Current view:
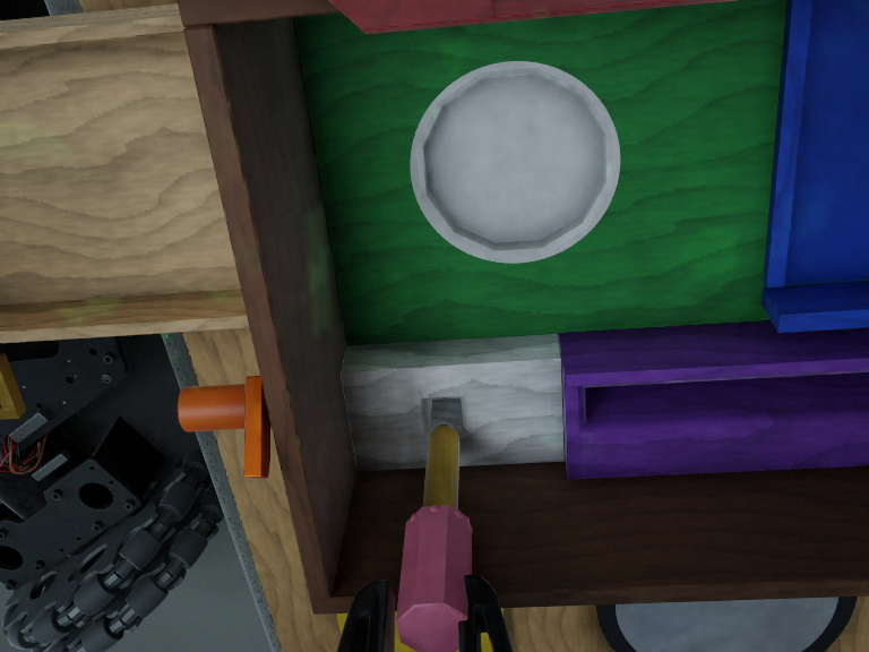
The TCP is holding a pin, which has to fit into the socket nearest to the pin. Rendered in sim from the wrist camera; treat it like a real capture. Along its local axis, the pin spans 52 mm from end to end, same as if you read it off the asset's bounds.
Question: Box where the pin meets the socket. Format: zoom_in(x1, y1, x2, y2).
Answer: zoom_in(360, 340, 560, 540)
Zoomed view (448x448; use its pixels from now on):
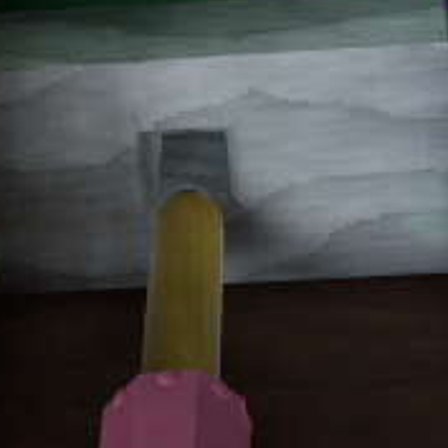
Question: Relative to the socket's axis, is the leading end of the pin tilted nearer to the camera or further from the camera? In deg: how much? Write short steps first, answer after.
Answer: If it were straight, the pin would be seen about 35° from end-on
It's seen about 36° from end-on
Its back end leans 36 - 35 = 1° further from the camera, so its leading end points nearer to the camera
Answer: nearer, 1 degree
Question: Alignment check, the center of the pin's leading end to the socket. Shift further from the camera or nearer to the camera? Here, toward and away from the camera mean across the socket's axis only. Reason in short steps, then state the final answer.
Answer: Leading end at (189, 202), socket at (190, 171)
Gap along the axis ≈ 1.5 mm
Pushed straight in, it lands at (190, 192)
Its miss has a component of 20.9 px further from the camera
Scale that way ≈ 9.05 px/mm
Offset = 20.9 / 9.05 = 2.3 mm
Answer: nearer
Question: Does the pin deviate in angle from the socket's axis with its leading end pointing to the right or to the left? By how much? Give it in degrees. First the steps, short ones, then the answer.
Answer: Leading end at (189, 202)
30 mm back along its center line: (177, 429)
If it were straight, that would be at (174, 426)
The difference has a component of 2.8 px to the right
At about 12.86 px/mm, that's 2.8 / 12.86 = 0.2 mm
Its back end leans asin(0.2 / 30) = 0° that way
Answer: 0 degrees
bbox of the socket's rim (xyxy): [140, 131, 239, 211]
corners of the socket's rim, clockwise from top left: (140, 136), (231, 131), (239, 206), (150, 211)
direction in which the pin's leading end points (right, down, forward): [0.04, -0.49, 0.87]
